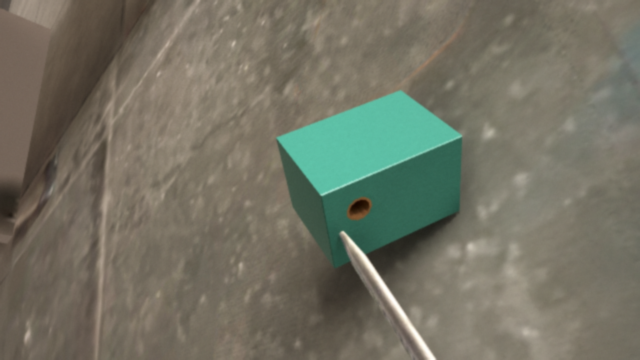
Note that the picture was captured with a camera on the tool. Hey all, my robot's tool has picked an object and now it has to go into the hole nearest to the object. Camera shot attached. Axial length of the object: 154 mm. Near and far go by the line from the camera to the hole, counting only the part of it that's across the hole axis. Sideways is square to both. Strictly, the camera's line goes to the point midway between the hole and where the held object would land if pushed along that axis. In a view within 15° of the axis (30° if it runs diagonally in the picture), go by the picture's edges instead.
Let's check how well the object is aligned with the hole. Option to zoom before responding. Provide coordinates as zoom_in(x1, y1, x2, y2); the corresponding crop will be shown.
zoom_in(270, 180, 380, 290)
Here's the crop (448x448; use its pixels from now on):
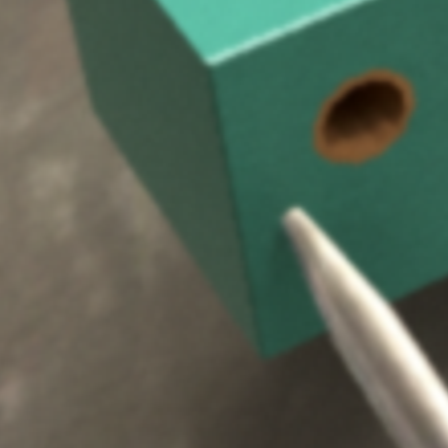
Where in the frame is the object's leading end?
(293, 218)
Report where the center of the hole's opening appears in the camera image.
(364, 118)
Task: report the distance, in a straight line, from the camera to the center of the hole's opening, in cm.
16.9 cm
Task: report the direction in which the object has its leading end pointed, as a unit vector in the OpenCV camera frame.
[-0.36, -0.52, 0.78]
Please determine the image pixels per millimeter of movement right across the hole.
12.4
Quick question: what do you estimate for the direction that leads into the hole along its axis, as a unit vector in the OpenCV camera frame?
[-0.42, -0.53, 0.74]
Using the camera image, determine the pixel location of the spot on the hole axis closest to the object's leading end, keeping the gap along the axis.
(368, 122)
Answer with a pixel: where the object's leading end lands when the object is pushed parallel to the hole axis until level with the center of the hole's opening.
(289, 213)
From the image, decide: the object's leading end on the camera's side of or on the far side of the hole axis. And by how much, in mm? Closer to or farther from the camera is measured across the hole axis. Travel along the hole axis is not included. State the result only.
Far side, 3.3 mm
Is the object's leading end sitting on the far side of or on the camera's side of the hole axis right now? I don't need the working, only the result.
Far side
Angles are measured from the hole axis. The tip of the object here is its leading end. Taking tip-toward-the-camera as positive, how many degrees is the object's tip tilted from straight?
-3 degrees
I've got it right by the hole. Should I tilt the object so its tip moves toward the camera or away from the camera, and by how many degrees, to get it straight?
Tip toward the camera, 3°
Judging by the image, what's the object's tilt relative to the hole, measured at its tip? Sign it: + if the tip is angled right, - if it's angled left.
3°
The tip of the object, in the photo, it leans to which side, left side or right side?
right
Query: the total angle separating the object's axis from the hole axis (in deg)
4°
